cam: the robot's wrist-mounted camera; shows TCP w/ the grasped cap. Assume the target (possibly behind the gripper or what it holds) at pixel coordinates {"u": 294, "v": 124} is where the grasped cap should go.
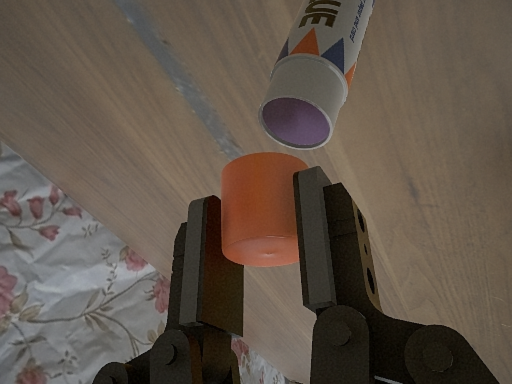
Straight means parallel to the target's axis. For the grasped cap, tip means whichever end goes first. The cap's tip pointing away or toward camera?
toward
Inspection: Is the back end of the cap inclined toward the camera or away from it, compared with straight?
The back end is inclined 1.8° away from the camera.
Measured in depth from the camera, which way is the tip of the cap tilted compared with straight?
Toward the camera
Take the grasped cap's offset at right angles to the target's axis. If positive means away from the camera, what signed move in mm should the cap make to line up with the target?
-3.7 mm
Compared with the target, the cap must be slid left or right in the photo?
Right
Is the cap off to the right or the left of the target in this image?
The left
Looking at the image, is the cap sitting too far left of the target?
Yes
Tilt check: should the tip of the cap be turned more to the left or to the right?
right
